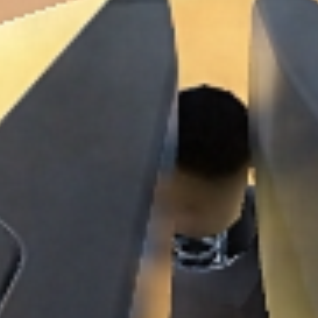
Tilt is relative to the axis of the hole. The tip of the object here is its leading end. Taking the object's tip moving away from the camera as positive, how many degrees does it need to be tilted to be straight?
-19°
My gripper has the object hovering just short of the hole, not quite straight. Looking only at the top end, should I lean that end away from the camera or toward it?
Away from the camera.
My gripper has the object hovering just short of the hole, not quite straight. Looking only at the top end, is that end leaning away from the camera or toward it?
Toward the camera.
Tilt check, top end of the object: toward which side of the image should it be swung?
Left
